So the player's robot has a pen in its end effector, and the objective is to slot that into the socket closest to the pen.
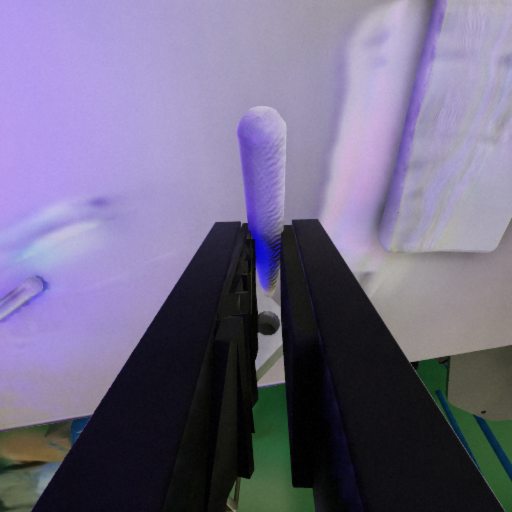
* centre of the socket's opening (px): (267,322)
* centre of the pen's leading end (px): (268,293)
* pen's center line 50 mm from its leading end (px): (264,178)
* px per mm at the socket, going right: 2.8
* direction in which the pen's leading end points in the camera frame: [0.05, 0.54, 0.84]
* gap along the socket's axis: 16.6 mm
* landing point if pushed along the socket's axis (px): (266,310)
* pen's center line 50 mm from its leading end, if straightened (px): (284,195)

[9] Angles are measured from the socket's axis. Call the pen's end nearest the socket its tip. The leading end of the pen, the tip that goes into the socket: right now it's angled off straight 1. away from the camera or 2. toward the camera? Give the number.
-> 2

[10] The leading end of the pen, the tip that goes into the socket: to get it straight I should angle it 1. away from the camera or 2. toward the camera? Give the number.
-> 1

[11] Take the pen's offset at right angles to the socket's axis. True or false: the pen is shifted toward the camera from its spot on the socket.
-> False

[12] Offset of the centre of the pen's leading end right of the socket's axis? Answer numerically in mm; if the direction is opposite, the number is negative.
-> -1.2

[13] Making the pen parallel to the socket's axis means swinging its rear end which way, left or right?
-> right
